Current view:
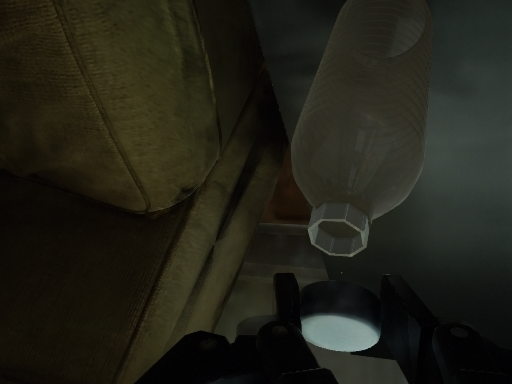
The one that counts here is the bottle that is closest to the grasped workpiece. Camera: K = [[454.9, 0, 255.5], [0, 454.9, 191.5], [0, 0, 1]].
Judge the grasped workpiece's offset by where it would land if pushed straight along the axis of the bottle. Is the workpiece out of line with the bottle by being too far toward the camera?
No
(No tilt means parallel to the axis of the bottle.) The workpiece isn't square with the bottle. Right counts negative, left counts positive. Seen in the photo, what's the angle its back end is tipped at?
-3.6°
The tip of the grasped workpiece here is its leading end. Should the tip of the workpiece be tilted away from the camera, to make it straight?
Yes
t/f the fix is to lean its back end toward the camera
true
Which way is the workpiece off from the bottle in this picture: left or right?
right
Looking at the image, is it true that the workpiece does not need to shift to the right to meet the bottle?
Yes
